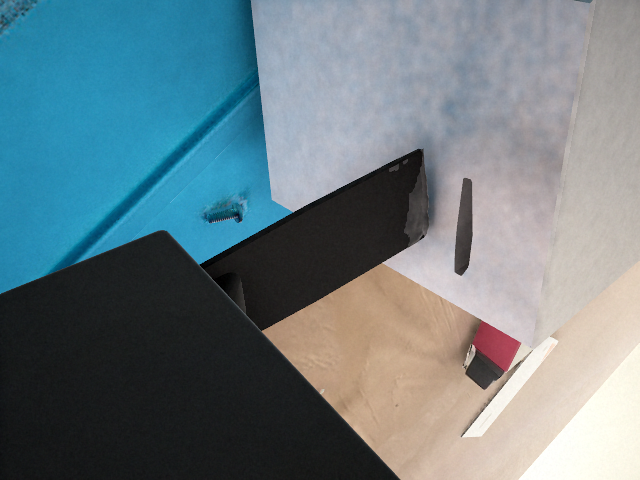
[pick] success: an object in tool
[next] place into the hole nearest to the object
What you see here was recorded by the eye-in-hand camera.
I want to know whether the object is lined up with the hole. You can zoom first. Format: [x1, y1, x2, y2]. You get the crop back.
[180, 20, 560, 400]
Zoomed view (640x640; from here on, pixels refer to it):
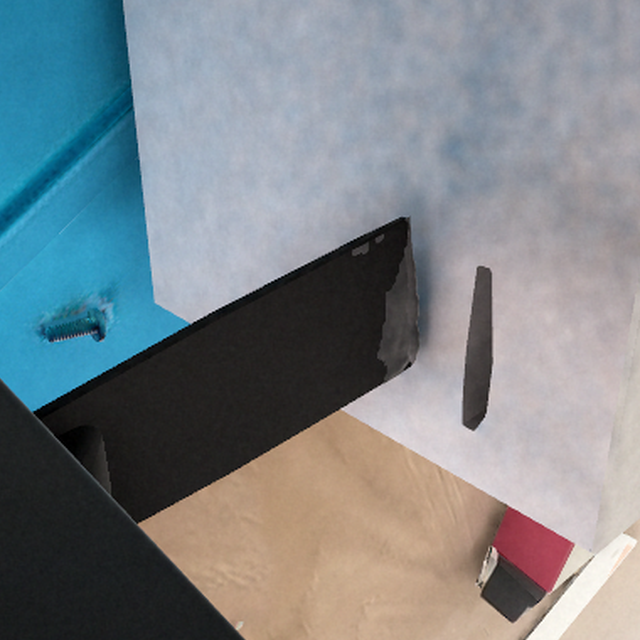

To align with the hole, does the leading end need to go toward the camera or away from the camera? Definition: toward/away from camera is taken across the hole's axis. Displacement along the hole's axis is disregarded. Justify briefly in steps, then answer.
Leading end at (418, 291), hole at (479, 353)
Gap along the axis ≈ 0.7 mm
Pushed straight in, it lands at (423, 288)
Its miss has a component of 14.5 px away from the camera
Scale that way ≈ 8.43 px/mm
Offset = 14.5 / 8.43 = 1.7 mm
Answer: Toward

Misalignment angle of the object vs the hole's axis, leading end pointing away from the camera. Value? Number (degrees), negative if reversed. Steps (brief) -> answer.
If it were straight, the object would be seen about 48° from end-on
It's seen about 49° from end-on
Its tail end leans 49 - 48 = 1° away from the camera, so its leading end points toward the camera
Answer: -1
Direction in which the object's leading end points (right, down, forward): [0.76, -0.41, 0.51]
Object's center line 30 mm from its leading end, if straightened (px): (127, 452)
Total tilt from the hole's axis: 1°
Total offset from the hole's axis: 7.0 mm
